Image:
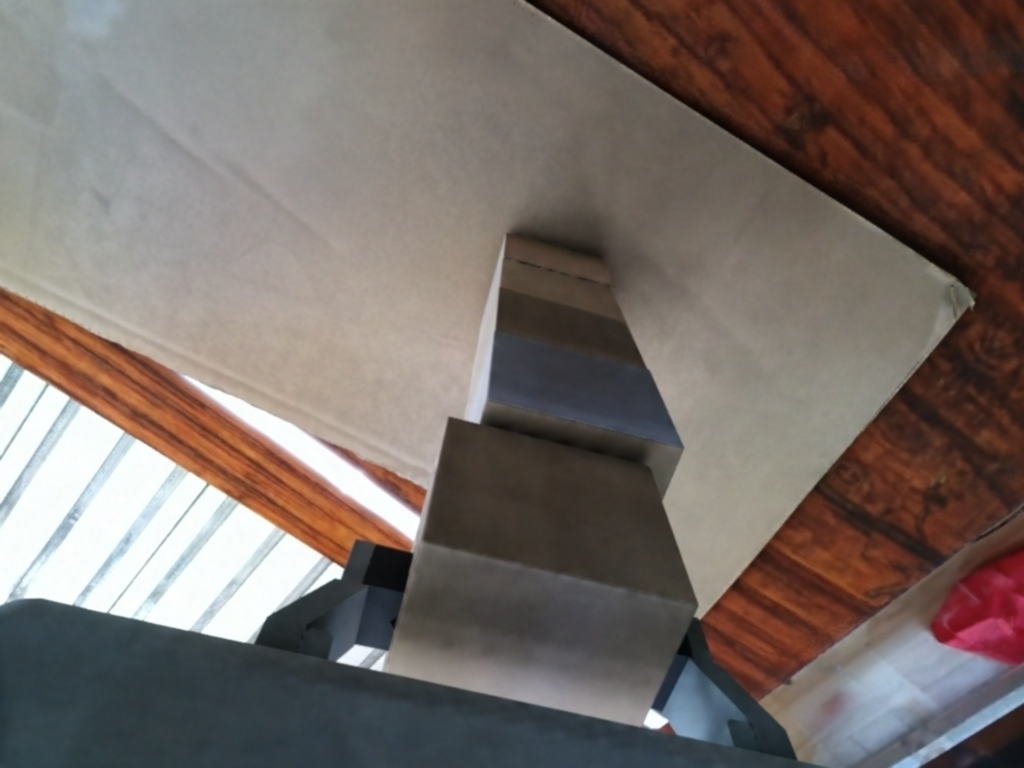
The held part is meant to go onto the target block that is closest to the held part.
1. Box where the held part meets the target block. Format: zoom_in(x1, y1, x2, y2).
zoom_in(270, 248, 790, 768)
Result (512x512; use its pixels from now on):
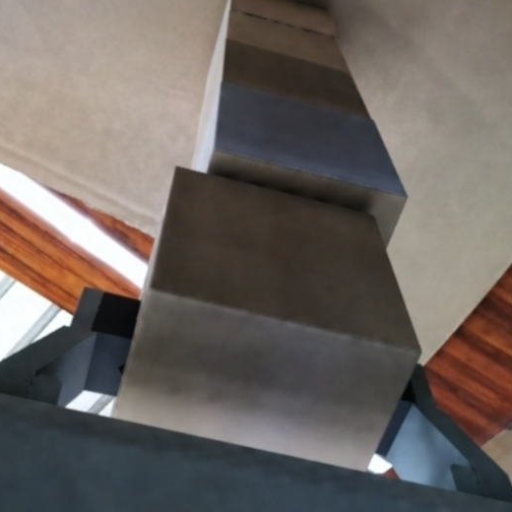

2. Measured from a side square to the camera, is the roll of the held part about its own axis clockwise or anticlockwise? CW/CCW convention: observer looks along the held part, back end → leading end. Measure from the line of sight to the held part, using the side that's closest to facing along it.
Clockwise

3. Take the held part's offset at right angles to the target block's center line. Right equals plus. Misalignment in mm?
-10.6 mm

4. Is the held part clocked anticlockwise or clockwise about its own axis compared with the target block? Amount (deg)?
1° clockwise

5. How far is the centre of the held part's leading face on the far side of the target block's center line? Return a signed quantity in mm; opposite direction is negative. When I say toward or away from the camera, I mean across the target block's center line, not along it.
3.2

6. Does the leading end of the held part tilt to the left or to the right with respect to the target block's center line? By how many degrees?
1° left

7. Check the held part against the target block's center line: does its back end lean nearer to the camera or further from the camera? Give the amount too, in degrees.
1° nearer

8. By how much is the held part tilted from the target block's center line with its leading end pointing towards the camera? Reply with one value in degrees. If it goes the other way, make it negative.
-1
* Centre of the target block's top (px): (281, 260)
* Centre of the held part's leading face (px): (247, 277)
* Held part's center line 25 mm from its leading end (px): (248, 330)
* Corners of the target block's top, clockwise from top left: (211, 147), (409, 196), (343, 358), (164, 318)
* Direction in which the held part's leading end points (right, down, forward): [0.00, -0.38, 0.93]
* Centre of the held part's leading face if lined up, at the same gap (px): (282, 266)
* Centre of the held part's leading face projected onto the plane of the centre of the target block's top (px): (247, 270)
